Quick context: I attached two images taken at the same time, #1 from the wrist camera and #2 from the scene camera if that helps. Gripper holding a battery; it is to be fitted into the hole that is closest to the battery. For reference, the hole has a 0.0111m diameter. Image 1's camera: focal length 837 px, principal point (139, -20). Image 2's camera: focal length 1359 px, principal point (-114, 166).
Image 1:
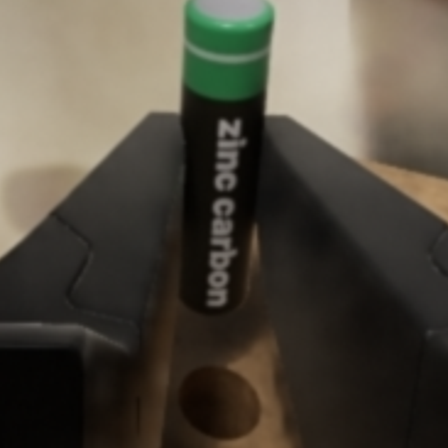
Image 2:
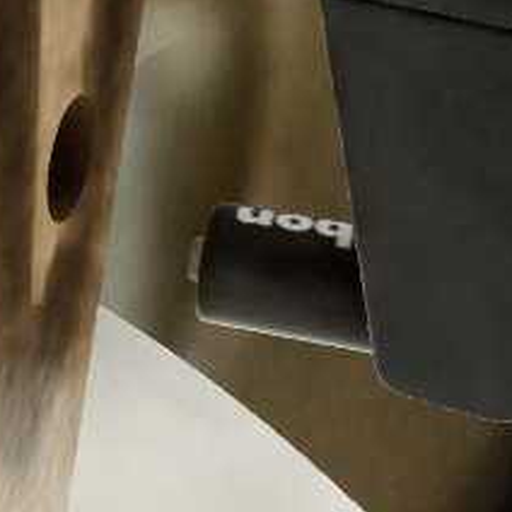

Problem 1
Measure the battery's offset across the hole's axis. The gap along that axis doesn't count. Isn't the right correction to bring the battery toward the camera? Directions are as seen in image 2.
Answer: Yes
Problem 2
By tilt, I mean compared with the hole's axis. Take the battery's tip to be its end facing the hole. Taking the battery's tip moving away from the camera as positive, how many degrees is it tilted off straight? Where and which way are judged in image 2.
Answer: -6°
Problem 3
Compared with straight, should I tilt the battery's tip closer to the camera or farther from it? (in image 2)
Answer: Farther from the camera.
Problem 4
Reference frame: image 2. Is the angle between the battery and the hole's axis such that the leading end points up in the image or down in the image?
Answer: Down
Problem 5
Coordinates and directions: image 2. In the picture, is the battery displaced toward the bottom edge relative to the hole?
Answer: Yes
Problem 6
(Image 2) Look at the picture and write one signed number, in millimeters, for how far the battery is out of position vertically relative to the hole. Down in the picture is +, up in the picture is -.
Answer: +6.1 mm
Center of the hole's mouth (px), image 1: (219, 401)
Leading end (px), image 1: (209, 294)
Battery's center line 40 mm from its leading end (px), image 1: (227, 36)
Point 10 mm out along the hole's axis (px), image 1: (232, 347)
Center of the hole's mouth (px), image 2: (71, 159)
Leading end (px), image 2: (192, 257)
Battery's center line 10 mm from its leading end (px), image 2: (313, 278)
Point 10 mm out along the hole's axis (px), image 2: (186, 182)
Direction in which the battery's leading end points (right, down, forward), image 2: [-0.93, -0.15, 0.33]
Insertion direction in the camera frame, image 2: [-0.89, -0.19, 0.42]
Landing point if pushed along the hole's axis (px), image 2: (75, 231)
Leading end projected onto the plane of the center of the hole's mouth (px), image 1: (197, 350)
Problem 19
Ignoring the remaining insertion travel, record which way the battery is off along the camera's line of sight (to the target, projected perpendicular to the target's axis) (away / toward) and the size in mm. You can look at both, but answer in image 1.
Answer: Away, 7.1 mm
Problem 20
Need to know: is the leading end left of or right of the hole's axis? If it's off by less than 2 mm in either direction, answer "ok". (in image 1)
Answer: Left
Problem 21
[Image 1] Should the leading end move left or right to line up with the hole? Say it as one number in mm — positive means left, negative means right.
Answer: -4.4
